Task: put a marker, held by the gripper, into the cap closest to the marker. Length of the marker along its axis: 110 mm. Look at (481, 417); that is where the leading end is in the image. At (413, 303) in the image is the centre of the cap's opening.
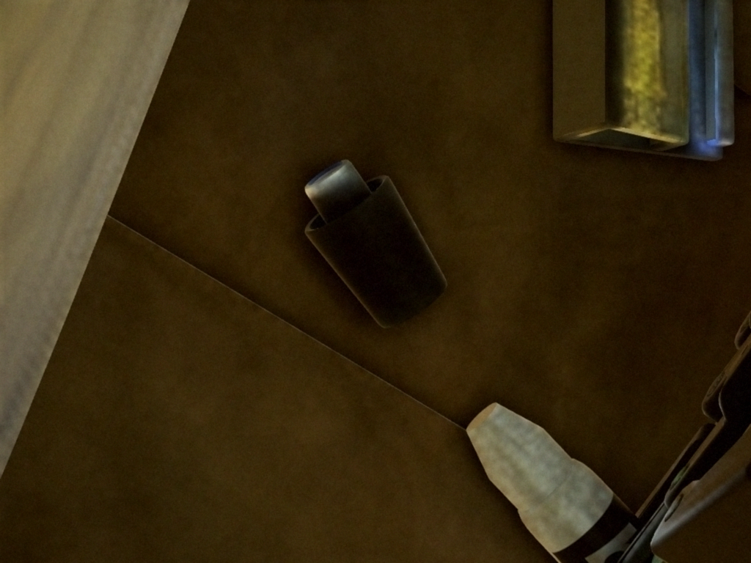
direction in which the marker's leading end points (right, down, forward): [-0.68, -0.72, -0.12]
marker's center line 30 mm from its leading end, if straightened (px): (563, 537)
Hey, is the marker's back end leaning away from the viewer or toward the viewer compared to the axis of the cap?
toward
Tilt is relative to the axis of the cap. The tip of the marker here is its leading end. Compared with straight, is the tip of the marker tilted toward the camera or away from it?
The tip is tilted 5° away from the camera.
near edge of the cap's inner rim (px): (418, 311)
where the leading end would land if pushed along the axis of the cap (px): (406, 306)
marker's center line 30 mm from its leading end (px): (585, 526)
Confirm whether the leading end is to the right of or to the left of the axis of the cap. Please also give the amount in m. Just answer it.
left, 0.001 m
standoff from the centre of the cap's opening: 0.027 m
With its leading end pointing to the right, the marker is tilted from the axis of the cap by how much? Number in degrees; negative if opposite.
-9
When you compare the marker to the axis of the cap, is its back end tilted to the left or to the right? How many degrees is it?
right, 9 deg
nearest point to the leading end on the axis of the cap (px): (488, 414)
